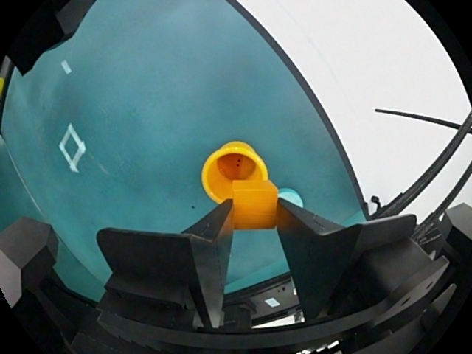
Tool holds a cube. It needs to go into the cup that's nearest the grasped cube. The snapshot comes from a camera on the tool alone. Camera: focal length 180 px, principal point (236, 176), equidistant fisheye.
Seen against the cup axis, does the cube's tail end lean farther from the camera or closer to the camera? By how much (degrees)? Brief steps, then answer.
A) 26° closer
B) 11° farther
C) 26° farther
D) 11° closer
Leading end at (251, 197)
20 mm back along its center line: (254, 207)
If it were straight, that would be at (252, 213)
The difference has a component of 5.3 px closer to the camera
At about 1.4 px/mm, that's 5.3 / 1.4 = 3.8 mm
Its tail end leans asin(3.8 / 20) = 11° that way, so its leading end points farther from the camera
Final answer: D
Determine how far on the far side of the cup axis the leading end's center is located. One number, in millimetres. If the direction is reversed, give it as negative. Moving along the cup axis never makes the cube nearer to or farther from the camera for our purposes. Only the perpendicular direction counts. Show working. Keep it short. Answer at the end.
Leading end at (251, 197), cup at (234, 180)
Gap along the axis ≈ 37.5 mm
Pushed straight in, it lands at (249, 177)
Its miss has a component of 3.0 px closer to the camera
Scale that way ≈ 1.03 px/mm
Offset = 3.0 / 1.03 = 2.9 mm
Final answer: -2.9
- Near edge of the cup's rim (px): (234, 152)
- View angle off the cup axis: 23°
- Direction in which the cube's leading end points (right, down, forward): [-0.01, -0.19, 0.98]
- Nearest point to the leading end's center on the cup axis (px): (231, 200)
